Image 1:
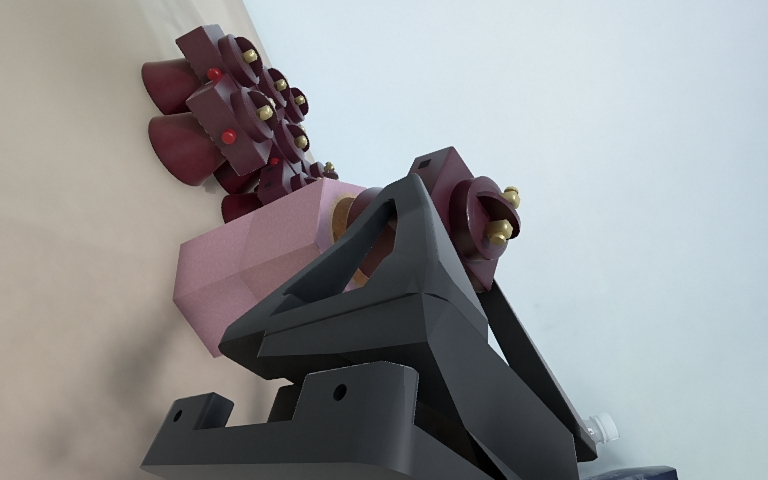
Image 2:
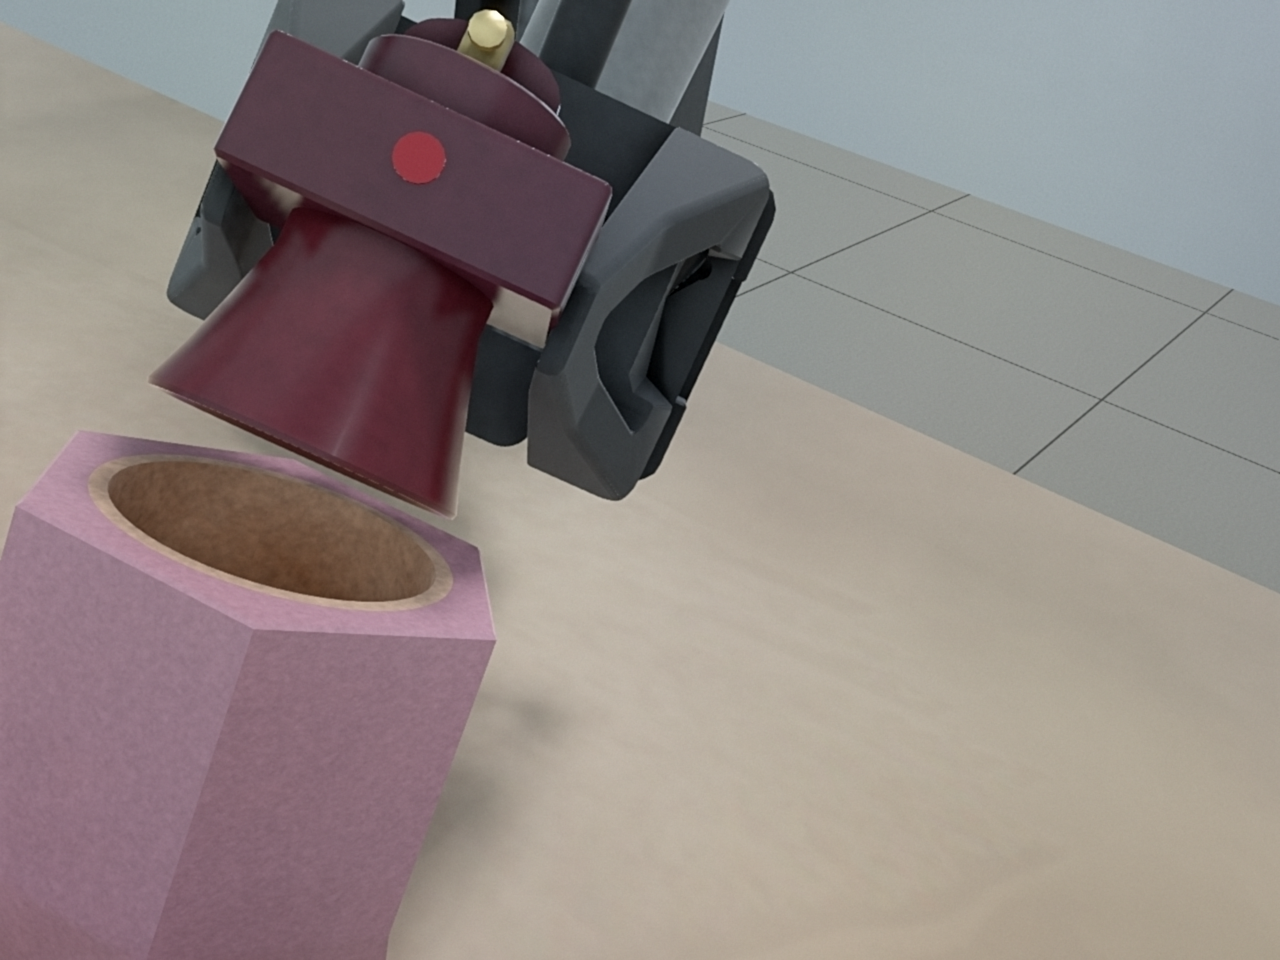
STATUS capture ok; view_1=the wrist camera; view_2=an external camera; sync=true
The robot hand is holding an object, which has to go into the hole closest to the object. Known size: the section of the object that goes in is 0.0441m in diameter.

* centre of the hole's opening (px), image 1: (363, 242)
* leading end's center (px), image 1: (382, 235)
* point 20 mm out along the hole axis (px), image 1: (399, 229)
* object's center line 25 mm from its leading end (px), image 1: (425, 227)
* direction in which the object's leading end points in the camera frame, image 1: [-0.72, 0.11, 0.69]
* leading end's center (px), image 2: (303, 453)
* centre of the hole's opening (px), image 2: (277, 527)
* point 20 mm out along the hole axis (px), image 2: (321, 390)
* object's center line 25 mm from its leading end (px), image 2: (381, 286)
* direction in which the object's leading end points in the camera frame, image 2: [-0.40, 0.91, -0.10]
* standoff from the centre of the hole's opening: 0.011 m
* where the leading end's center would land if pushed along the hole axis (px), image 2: (279, 528)
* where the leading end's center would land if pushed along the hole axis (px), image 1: (362, 242)
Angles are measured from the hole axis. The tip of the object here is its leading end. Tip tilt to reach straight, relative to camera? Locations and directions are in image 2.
17° away from the camera.
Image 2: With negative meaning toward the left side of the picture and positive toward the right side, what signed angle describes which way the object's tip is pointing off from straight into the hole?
-7°
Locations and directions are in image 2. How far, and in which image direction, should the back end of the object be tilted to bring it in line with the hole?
7° to the left
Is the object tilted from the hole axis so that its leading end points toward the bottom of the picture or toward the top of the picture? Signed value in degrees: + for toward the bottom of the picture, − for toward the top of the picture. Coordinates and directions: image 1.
-8
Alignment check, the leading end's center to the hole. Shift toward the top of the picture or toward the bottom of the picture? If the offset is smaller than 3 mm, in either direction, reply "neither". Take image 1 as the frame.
neither
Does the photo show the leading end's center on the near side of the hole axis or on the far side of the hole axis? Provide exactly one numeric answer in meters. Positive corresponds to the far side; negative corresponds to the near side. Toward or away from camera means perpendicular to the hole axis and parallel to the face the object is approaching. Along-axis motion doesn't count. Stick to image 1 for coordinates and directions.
0.000
